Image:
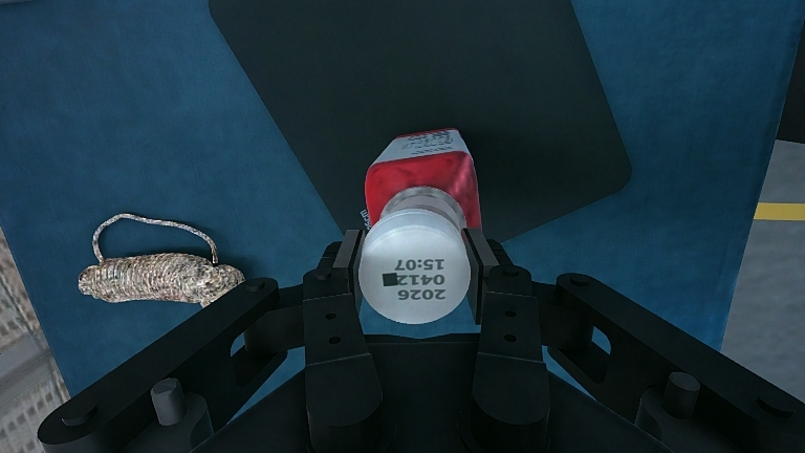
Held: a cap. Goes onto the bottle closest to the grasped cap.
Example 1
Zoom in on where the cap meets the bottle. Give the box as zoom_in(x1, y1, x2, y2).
zoom_in(340, 170, 510, 340)
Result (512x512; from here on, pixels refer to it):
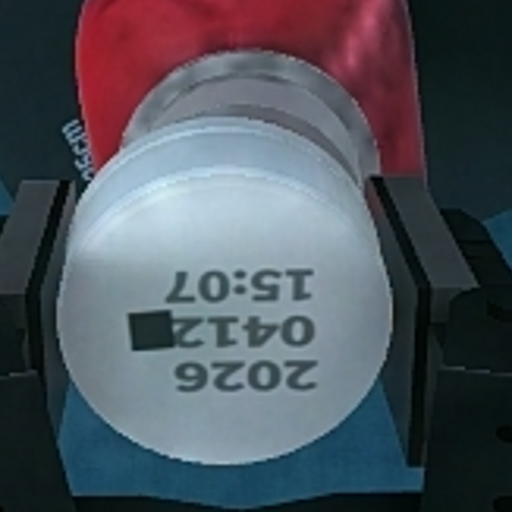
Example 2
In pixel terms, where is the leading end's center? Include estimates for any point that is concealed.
(221, 262)
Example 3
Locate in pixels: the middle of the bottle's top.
(243, 222)
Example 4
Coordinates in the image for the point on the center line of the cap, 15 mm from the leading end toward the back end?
(224, 320)
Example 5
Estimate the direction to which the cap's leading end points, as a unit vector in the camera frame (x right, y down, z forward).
[0.00, -0.38, 0.92]
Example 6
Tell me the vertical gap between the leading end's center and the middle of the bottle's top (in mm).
12 mm
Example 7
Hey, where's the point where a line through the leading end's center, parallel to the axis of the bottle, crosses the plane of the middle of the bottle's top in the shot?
(227, 227)
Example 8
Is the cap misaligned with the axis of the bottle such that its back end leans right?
yes
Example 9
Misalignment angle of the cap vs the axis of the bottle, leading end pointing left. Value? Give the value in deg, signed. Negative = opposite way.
6
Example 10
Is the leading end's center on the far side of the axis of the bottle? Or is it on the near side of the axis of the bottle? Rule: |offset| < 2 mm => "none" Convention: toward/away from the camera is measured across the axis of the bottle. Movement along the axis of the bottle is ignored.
none
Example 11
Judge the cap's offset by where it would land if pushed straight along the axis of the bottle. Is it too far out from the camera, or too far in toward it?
Too far out from the camera, 1 mm.
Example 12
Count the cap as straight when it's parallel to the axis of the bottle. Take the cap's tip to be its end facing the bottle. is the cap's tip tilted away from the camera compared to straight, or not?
no
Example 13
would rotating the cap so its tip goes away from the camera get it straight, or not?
yes
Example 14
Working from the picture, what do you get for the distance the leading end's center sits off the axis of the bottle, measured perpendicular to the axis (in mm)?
2 mm
